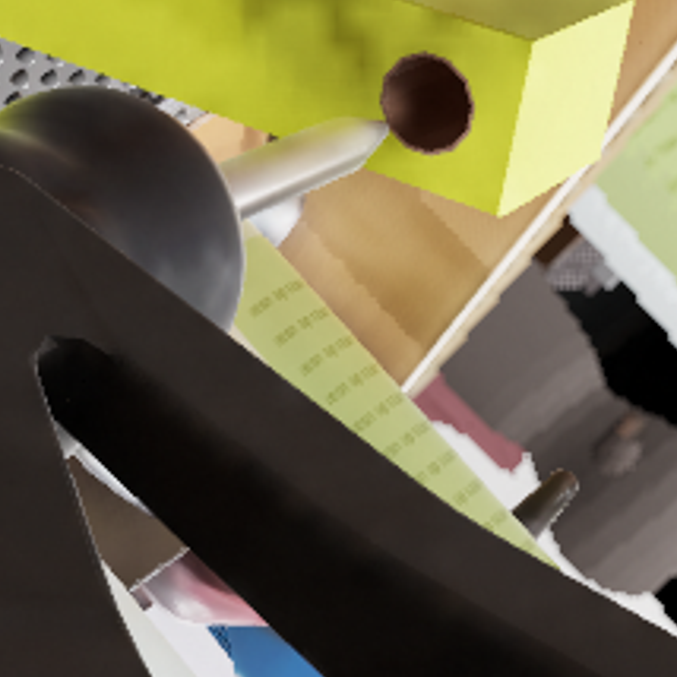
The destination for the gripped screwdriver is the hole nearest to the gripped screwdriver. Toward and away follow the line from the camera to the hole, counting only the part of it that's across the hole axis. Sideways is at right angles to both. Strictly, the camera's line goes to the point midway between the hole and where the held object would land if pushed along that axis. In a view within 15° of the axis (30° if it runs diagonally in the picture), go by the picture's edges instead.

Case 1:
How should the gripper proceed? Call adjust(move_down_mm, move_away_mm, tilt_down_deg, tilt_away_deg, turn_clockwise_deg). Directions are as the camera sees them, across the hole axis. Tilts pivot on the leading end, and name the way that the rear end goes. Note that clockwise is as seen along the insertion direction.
adjust(-0.3, -4.1, 1, 1, 0)
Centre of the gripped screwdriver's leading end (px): (382, 128)
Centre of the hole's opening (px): (427, 104)
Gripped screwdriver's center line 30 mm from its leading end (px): (196, 205)
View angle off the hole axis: 29°
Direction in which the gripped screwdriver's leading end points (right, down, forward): [0.49, -0.16, 0.86]
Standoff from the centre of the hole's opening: 1.7 mm
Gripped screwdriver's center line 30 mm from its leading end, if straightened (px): (195, 212)
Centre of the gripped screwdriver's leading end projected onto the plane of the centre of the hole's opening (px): (391, 124)
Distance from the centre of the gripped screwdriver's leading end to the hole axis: 4.1 mm
